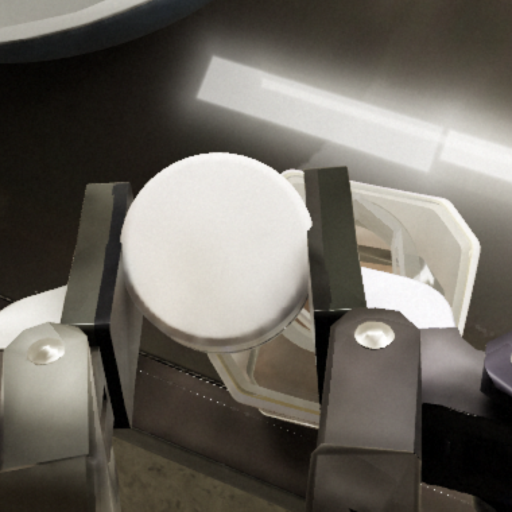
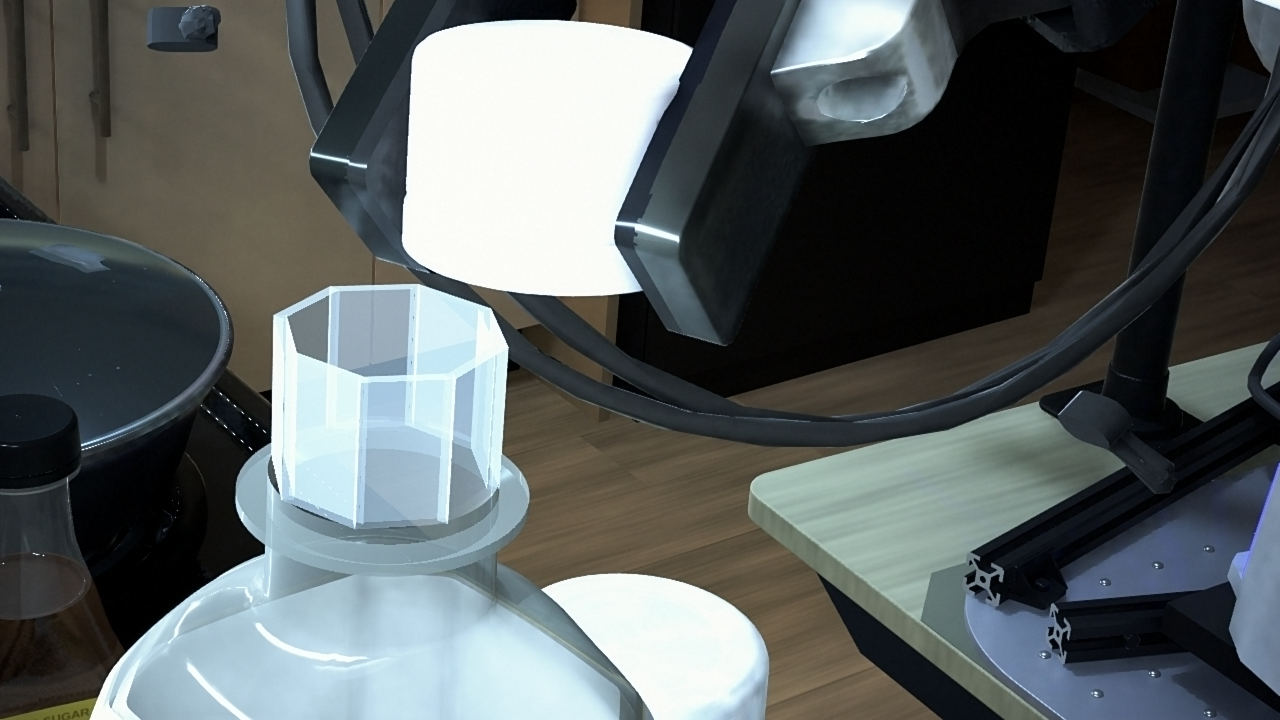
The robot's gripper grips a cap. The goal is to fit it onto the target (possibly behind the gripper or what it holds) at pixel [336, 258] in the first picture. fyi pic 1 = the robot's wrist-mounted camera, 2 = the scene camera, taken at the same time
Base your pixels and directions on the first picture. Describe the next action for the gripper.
Swing the cap's top 4 degrees to the left and 5 degrees toward the top of the picture, pivoting on its leading end. Move the cap 19 mm to the right and 3 mm toward the top of the picture. Then guide it straight on.
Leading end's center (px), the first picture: [224, 262]
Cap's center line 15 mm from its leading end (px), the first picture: [218, 253]
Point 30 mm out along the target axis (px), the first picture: [332, 225]
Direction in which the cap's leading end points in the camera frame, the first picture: [0.08, 0.16, 0.98]
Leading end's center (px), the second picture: [554, 248]
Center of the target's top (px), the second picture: [389, 330]
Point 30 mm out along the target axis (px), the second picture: [398, 73]
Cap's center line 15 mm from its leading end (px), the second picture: [561, 110]
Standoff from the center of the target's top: 15 mm
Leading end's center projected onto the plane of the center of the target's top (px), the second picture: [545, 373]
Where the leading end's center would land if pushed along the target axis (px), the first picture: [234, 275]
